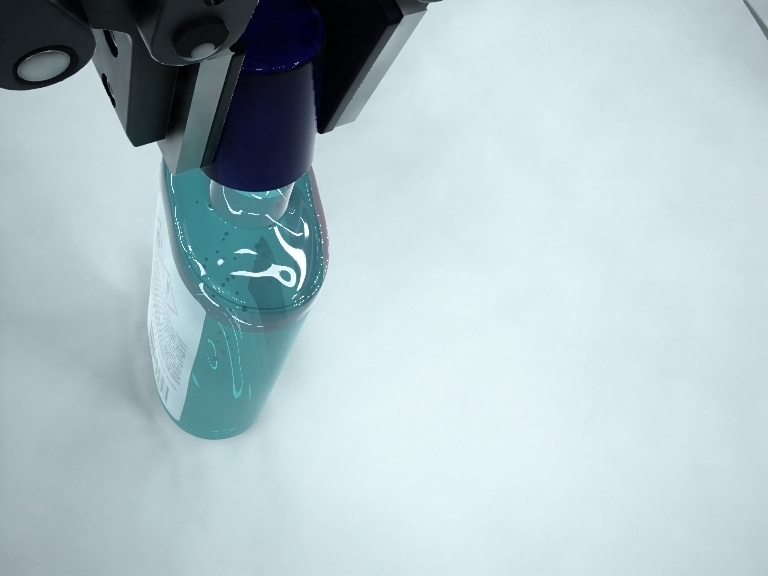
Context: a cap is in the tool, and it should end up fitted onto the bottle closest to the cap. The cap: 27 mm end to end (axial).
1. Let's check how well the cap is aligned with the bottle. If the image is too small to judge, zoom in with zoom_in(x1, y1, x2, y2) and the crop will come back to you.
zoom_in(100, 0, 440, 340)
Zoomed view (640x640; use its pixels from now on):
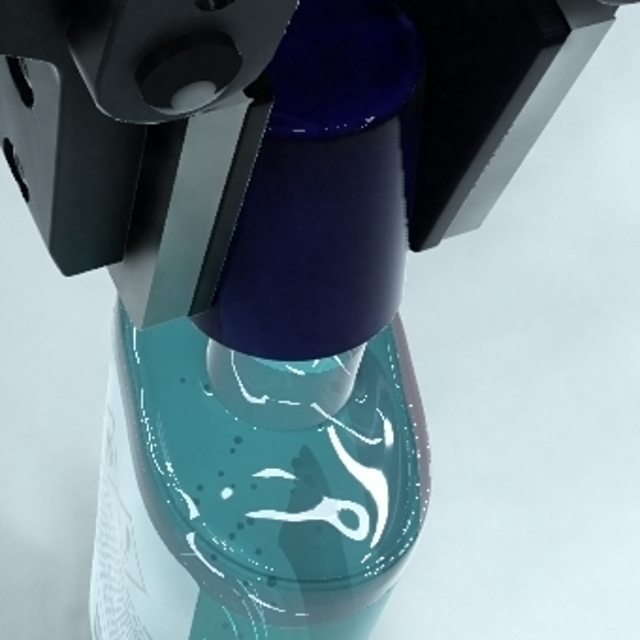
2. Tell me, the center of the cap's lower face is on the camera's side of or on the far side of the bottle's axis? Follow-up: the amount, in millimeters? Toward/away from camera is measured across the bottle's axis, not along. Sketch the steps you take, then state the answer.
Lower end at (290, 278), bottle at (281, 367)
Gap along the axis ≈ 12.4 mm
Pushed straight on, it lands at (273, 348)
Its miss has a component of 16.0 px away from the camera
Scale that way ≈ 8.09 px/mm
Offset = 16.0 / 8.09 = 2.0 mm
So: Far side, 2.0 mm
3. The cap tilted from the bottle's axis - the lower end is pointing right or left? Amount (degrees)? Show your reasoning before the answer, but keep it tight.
Lower end at (290, 278)
20 mm back along its center line: (288, 111)
If it were straight, that would be at (322, 141)
The difference has a component of 39.9 px left
At about 11.92 px/mm, that's 39.9 / 11.92 = 3.3 mm
Its upper end leans asin(3.3 / 20) = 9° that way, so its lower end points right
So: Right, 9°
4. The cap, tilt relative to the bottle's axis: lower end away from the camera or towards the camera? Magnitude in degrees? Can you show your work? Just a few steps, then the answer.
If it were straight, the cap would be seen about 37° from end-on
It's seen about 45° from end-on
Its upper end leans 45 - 37 = 8° away from the camera, so its lower end points towards the camera
So: Towards, 8°
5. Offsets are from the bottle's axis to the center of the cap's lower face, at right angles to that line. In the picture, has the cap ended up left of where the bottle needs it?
Yes
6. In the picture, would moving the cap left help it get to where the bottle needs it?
No
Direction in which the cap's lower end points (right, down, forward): [-0.12, 0.58, 0.80]
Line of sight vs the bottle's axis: 33°
